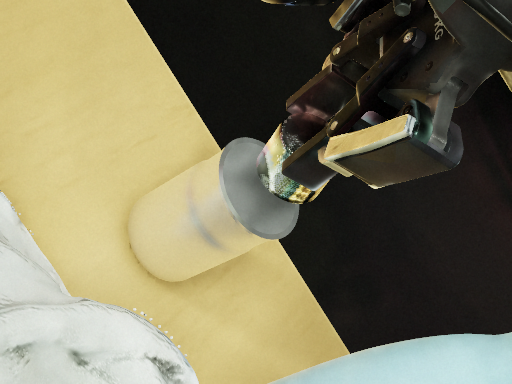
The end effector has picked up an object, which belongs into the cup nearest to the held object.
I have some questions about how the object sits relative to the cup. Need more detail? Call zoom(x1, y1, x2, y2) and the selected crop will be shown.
zoom(170, 60, 340, 230)
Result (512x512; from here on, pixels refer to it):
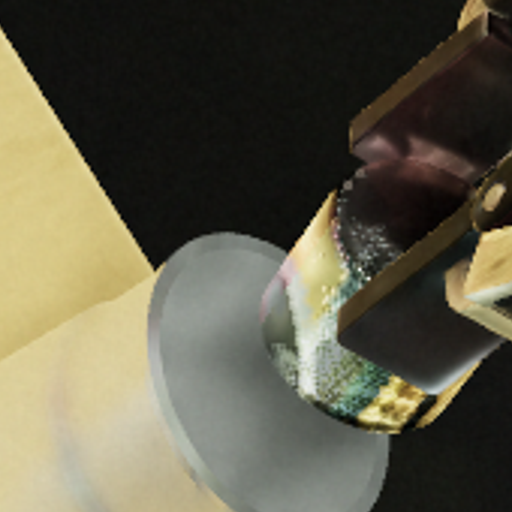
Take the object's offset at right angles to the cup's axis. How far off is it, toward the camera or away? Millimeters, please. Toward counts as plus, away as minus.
-7 mm
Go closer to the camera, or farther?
Closer.
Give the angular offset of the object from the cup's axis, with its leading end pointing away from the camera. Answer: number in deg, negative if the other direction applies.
9
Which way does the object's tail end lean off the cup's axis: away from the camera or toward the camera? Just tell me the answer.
Toward
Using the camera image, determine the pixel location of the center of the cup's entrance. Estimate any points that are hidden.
(269, 386)
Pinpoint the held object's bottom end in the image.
(356, 346)
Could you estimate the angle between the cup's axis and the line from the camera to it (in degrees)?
50
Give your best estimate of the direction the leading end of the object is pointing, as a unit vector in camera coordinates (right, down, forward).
[-0.39, 0.57, 0.72]
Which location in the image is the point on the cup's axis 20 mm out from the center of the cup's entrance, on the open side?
(347, 344)
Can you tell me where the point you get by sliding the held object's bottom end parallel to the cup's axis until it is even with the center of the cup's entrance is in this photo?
(295, 378)
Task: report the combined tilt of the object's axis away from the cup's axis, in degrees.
21
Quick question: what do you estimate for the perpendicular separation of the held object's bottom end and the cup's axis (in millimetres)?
7
